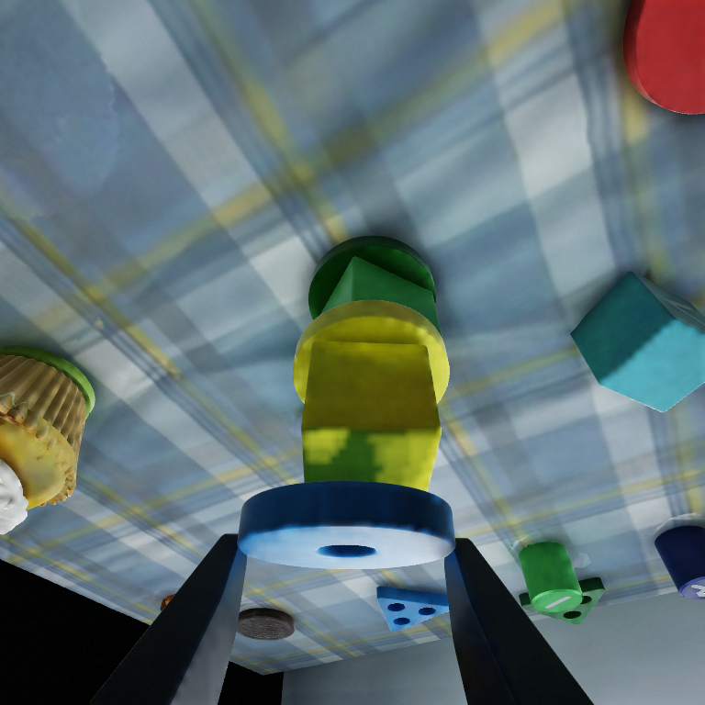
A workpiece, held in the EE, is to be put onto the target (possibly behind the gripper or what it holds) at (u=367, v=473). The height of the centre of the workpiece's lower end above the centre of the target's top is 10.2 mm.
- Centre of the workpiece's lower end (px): (346, 513)
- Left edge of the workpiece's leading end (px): (243, 512)
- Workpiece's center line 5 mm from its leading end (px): (346, 537)
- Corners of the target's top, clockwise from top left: (300, 427), (444, 432), (423, 512), (303, 507)
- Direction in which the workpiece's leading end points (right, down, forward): [0.01, -0.83, 0.55]
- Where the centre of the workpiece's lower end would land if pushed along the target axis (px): (347, 473)
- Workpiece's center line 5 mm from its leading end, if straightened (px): (346, 535)

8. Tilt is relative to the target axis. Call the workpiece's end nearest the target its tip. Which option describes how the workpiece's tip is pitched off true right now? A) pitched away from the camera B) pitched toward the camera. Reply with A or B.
B

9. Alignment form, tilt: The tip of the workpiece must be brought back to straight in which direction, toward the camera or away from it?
The tip must be brought back 17.1° away from the camera.

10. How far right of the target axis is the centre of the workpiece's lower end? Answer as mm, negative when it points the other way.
-5
